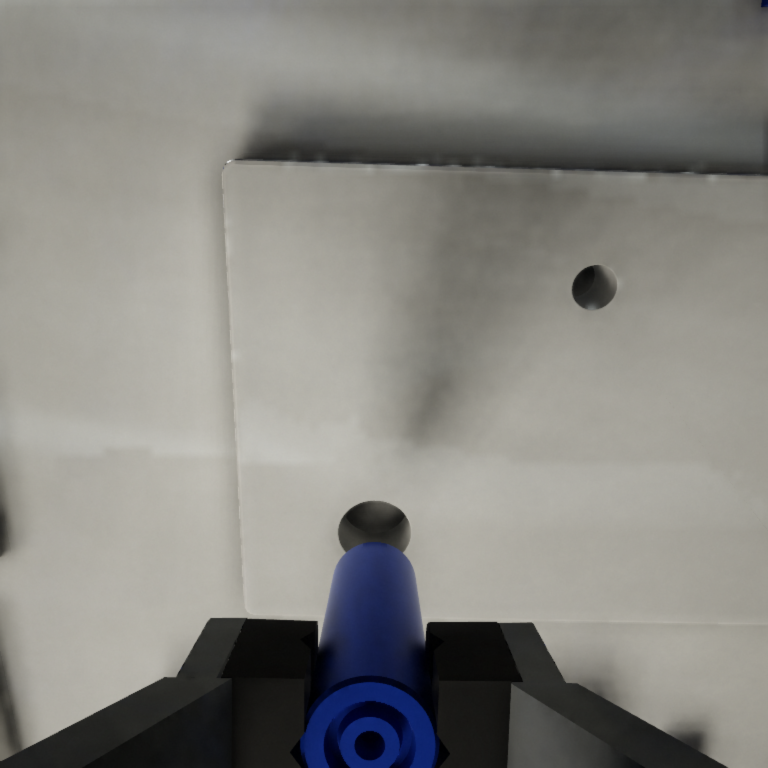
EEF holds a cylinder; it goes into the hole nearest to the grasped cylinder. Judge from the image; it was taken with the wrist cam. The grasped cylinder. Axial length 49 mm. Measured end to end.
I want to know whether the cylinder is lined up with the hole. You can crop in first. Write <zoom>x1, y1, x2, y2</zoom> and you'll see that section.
<zoom>150, 308, 610, 768</zoom>
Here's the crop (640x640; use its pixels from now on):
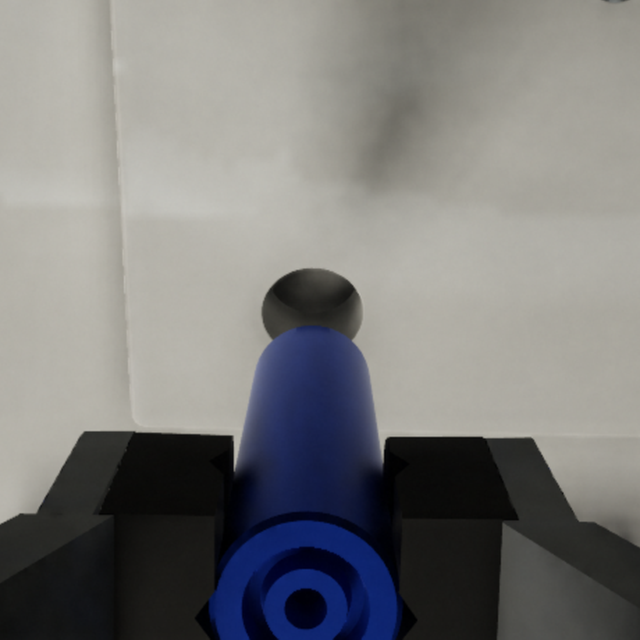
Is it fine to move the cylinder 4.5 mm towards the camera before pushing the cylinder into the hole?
Not yet. That move goes the wrong way. Tilt the cylinder's rear end 15° away from the camera, pivoting on its leading end. Shift the cylinder 4.5 mm away from the camera. Then slide it straight in.
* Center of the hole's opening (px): [312, 313]
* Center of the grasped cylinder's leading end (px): [312, 381]
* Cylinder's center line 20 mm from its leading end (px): [310, 446]
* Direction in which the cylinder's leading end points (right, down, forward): [-0.01, -0.07, 1.00]
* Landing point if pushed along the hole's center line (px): [313, 289]
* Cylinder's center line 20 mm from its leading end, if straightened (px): [310, 486]
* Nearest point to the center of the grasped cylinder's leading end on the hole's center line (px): [311, 408]
